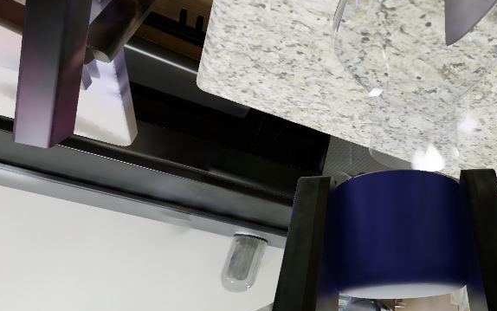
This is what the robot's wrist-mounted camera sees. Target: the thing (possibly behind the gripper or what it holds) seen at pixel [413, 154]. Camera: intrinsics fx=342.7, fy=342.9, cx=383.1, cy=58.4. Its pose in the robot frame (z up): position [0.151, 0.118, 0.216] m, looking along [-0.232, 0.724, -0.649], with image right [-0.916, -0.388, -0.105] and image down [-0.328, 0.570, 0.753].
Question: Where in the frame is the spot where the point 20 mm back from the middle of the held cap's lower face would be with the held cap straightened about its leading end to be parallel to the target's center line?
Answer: (389, 291)
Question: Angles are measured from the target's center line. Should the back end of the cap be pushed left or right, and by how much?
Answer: Left, 8°
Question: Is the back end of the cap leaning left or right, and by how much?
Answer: Right, 8°
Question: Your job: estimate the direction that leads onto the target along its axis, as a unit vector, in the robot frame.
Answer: [0.00, 0.00, -1.00]
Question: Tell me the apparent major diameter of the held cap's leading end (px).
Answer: 127 px
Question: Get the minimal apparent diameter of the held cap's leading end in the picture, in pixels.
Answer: 45 px
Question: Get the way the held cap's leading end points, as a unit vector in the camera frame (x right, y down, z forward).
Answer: [-0.03, -0.76, 0.65]
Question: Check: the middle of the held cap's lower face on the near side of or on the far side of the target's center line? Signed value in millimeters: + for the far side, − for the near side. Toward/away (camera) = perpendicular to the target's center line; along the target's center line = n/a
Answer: -6.2
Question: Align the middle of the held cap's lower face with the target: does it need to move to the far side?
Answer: Yes
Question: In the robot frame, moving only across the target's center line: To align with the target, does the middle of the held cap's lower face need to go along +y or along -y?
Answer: +y
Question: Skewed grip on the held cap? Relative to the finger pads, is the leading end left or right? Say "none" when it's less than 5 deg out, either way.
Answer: none
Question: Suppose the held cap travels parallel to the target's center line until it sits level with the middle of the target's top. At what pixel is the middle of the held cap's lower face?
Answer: (400, 142)
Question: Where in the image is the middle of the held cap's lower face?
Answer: (396, 194)
